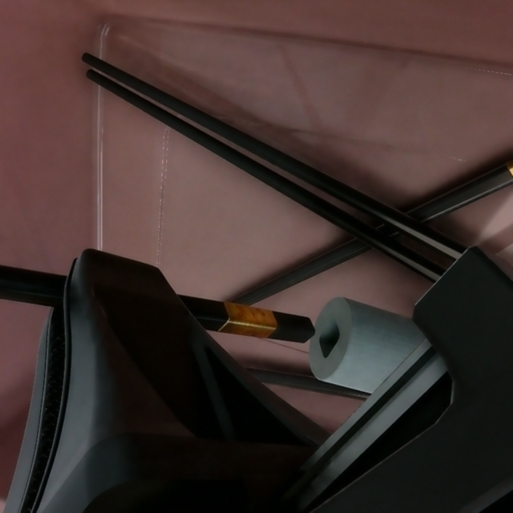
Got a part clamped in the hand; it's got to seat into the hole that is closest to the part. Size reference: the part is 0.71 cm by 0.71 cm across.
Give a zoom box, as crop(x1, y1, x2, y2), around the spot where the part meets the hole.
crop(240, 230, 390, 380)
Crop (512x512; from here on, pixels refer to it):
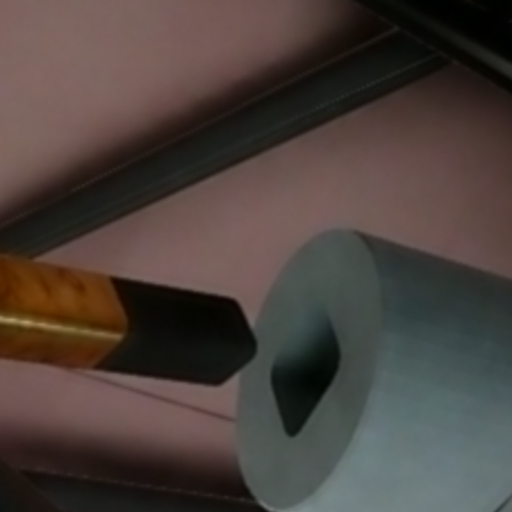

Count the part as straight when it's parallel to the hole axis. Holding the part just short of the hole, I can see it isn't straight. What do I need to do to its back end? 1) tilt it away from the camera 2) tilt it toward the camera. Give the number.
1

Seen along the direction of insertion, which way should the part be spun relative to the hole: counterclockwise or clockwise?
It should be spun counterclockwise.

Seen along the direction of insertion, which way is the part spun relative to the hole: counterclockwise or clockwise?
It's spun clockwise.

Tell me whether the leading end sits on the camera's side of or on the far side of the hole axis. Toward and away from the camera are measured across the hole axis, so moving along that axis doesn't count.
camera's side

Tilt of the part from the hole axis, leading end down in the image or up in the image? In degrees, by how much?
up, 5°

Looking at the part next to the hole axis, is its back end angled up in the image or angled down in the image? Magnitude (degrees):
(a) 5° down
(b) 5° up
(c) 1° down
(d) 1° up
a
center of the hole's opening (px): (304, 366)
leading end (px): (227, 342)
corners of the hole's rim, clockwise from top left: (318, 286), (345, 362), (289, 448), (266, 370)
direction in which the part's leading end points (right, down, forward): [0.72, 0.19, 0.67]
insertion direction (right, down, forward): [0.91, 0.29, 0.30]
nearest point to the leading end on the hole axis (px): (214, 340)
